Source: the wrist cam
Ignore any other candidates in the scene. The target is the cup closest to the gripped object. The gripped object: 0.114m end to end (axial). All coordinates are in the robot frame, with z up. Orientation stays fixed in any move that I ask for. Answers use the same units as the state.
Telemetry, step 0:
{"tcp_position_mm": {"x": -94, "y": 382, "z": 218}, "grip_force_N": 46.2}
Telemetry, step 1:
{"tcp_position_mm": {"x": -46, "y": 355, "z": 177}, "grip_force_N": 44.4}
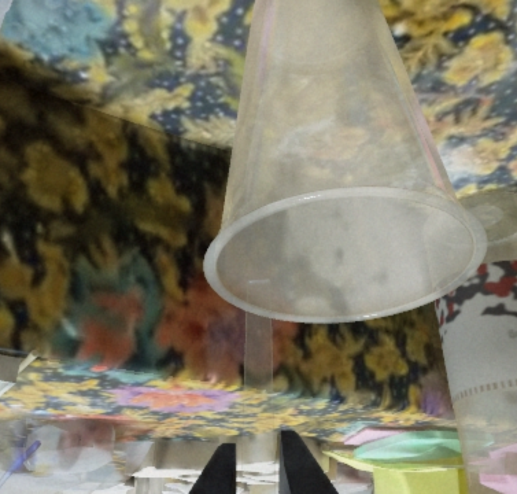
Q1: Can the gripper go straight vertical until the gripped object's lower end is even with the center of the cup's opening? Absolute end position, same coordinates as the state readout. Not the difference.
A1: {"x": -46, "y": 355, "z": 174}

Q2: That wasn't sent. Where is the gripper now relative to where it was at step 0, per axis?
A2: {"x": 48, "y": -27, "z": -41}
